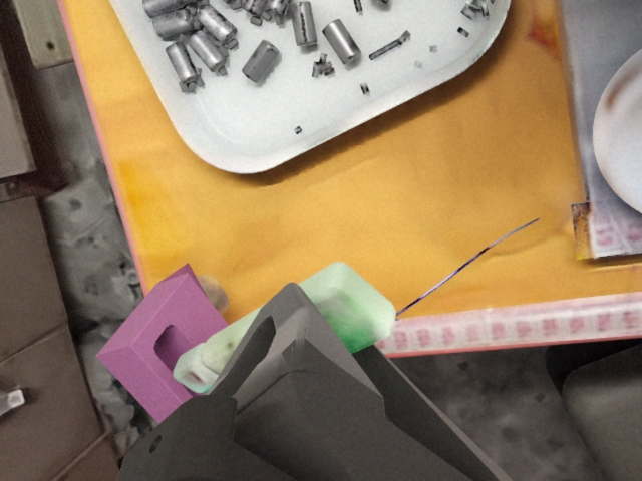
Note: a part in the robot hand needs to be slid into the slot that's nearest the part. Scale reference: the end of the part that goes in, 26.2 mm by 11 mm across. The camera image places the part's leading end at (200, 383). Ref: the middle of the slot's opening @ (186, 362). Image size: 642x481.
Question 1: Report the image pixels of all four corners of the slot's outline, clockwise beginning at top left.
(171, 320), (218, 375), (200, 405), (150, 348)
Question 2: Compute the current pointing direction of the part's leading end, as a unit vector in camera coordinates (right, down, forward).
[-0.69, 0.44, 0.58]
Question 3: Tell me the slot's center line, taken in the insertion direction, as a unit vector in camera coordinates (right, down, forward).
[-0.80, 0.28, 0.53]
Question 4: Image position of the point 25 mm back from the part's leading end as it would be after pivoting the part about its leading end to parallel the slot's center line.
(250, 372)
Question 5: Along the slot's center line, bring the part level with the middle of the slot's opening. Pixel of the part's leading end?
(187, 386)
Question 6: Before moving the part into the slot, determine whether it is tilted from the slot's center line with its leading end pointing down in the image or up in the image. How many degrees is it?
10° down
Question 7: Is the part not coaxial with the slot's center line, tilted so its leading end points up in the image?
No
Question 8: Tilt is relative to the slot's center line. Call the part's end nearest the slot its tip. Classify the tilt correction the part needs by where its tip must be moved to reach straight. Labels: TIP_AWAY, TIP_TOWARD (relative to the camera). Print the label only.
TIP_TOWARD
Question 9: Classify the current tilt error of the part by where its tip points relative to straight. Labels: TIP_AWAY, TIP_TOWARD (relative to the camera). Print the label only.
TIP_AWAY
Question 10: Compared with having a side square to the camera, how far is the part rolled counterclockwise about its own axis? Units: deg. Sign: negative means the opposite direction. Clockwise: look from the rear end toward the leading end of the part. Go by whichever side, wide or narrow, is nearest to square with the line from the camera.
35
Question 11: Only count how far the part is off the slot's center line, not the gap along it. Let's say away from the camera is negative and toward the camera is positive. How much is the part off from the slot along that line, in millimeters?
+1.3 mm
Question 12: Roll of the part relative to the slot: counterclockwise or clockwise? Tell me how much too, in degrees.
9° counterclockwise
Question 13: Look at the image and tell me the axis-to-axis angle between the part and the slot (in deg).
12
